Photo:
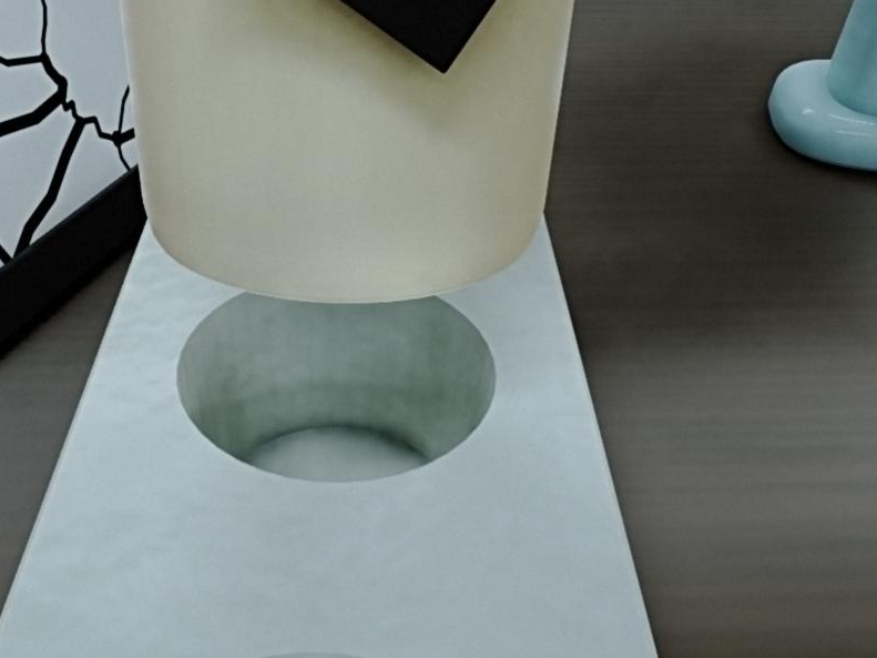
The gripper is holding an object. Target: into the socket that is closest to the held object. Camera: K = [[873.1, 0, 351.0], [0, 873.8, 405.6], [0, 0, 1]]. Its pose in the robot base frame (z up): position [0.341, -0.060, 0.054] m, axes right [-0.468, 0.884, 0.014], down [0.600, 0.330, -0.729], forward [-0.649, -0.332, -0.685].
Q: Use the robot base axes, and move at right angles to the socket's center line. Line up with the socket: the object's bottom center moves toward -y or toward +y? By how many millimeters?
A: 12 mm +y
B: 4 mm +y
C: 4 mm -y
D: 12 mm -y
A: C
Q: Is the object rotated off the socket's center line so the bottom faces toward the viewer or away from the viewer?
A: toward
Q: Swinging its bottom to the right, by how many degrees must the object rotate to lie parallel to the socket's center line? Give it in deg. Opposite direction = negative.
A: 0
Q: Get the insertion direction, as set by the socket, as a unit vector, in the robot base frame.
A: [0.00, 0.00, -1.00]
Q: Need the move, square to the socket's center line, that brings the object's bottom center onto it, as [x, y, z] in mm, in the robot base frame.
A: [-6.4, -4.4, 0.0]
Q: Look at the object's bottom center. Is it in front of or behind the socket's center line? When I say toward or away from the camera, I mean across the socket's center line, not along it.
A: in front
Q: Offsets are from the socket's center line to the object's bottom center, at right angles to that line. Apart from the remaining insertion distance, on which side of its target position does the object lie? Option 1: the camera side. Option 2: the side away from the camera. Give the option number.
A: 1
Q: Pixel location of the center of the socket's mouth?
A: (336, 363)
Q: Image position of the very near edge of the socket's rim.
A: (335, 482)
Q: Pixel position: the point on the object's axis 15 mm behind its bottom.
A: (345, 106)
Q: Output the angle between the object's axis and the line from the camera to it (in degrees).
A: 69
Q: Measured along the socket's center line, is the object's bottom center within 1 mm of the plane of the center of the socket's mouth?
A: no
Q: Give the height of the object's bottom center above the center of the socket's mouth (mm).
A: 31
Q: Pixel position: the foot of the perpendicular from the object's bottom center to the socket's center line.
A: (337, 193)
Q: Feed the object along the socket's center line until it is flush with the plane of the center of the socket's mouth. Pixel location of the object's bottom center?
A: (342, 396)
